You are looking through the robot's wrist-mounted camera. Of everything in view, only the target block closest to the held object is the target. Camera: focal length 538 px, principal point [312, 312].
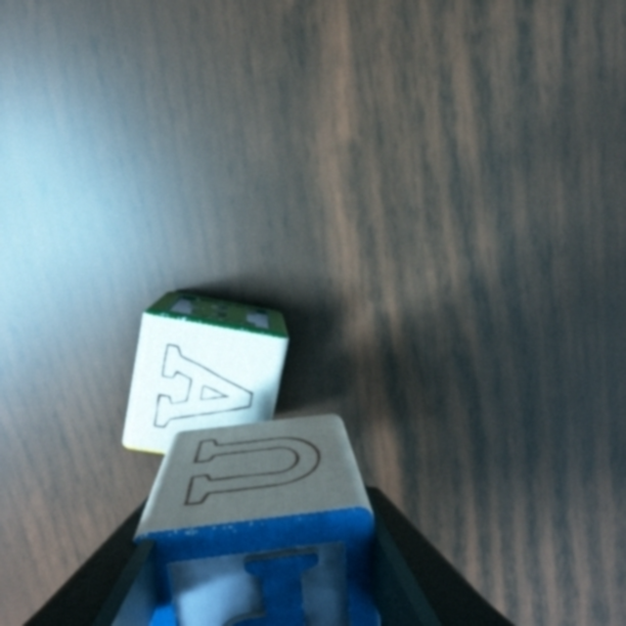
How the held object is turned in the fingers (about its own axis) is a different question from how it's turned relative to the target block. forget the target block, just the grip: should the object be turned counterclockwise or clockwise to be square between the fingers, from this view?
clockwise
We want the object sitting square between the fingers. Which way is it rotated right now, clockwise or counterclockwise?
Right now it's rotated counterclockwise, by 6.7°.
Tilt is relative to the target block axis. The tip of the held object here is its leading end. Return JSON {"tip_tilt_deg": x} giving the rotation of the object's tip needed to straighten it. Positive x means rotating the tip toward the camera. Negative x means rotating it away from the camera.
{"tip_tilt_deg": -3.2}
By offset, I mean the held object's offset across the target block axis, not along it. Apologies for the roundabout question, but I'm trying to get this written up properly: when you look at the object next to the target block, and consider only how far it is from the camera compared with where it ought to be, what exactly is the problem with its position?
It's too far from the camera
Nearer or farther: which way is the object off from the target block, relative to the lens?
Farther
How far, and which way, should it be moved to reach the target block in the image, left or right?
13.9 mm left
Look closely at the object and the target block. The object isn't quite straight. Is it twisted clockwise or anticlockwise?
anticlockwise
